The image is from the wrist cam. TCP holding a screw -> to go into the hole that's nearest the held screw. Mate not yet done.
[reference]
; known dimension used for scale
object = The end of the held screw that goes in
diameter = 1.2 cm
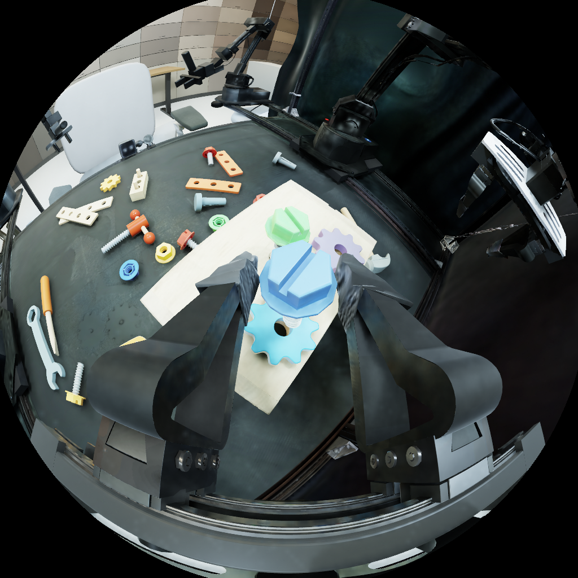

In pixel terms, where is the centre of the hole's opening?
(283, 327)
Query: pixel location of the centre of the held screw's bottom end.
(292, 320)
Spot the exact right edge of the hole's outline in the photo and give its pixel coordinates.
(292, 327)
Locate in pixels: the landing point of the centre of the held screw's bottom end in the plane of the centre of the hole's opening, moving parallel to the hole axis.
(287, 325)
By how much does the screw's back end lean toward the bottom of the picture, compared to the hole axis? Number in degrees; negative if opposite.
-4.9
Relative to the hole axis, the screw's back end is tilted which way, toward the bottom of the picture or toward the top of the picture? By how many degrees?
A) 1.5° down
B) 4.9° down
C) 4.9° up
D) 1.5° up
C
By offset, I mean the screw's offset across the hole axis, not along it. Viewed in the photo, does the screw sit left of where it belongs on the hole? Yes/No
No
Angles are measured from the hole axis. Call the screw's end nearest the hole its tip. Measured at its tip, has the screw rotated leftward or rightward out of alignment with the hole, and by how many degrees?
Rightward, 12.0°
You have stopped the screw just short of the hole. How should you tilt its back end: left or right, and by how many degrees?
Right, 12.0°
